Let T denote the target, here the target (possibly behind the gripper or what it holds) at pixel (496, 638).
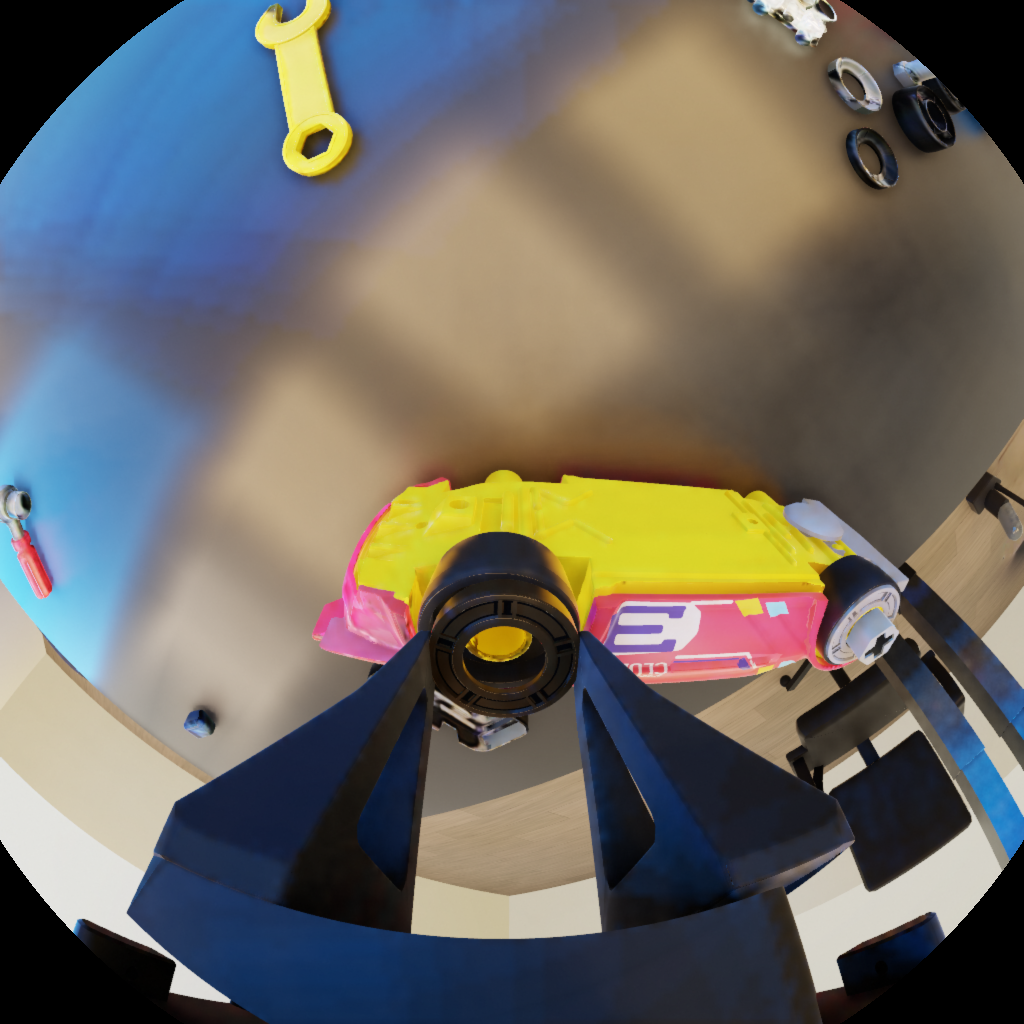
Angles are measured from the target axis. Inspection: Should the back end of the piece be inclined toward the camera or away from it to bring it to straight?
The back end should be inclined 11° away from the camera.
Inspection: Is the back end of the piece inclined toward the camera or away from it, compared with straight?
The back end is inclined 11° toward the camera.
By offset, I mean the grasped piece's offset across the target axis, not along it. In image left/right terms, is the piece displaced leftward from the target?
No
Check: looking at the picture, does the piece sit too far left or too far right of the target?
Too far right
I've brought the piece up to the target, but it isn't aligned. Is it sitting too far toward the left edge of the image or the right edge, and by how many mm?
The right edge, 2 mm
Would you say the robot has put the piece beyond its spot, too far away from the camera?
No
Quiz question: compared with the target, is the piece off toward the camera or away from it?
Toward it
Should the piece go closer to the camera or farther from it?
Farther
